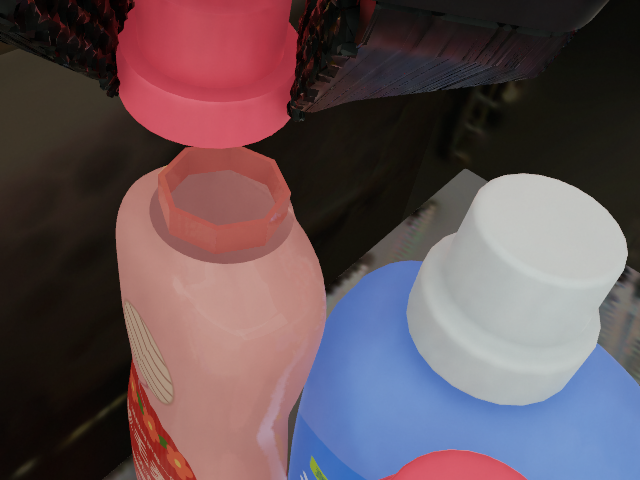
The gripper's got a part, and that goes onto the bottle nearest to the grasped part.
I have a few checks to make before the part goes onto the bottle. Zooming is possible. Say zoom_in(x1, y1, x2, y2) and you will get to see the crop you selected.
zoom_in(50, 0, 380, 330)
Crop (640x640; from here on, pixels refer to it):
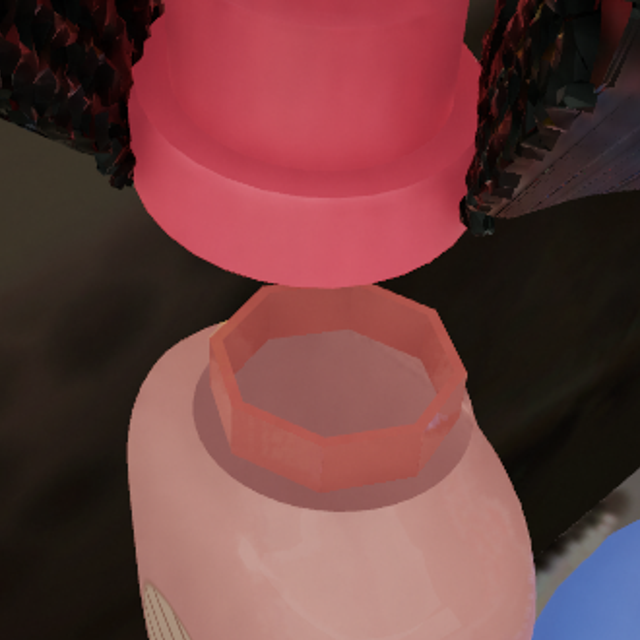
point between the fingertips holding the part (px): [314, 136]
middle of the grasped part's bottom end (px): [310, 162]
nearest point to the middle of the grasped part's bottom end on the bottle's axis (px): [354, 168]
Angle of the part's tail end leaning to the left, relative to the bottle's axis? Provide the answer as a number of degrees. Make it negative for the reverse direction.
0
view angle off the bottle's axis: 48°
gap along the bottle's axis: 2.6 cm
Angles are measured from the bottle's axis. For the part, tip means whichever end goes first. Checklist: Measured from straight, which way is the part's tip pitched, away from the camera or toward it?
The tip is pitched 7° away from the camera.
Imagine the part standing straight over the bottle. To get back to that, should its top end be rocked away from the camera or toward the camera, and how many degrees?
Away from the camera, 7 degrees.
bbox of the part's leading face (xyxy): [131, 53, 480, 287]
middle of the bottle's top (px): [339, 355]
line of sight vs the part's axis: 49°
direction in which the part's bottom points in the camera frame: [-0.17, 0.59, 0.79]
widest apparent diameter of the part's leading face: 351 px
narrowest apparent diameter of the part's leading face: 231 px
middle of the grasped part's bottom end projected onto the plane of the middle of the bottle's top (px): [301, 349]
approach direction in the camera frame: [-0.16, 0.68, 0.71]
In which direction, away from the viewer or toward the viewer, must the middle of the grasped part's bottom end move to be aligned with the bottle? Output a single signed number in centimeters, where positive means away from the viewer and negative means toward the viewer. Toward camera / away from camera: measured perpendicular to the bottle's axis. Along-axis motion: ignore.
0.0
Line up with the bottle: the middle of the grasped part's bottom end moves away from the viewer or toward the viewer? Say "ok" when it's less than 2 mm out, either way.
ok
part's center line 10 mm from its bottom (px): [314, 83]
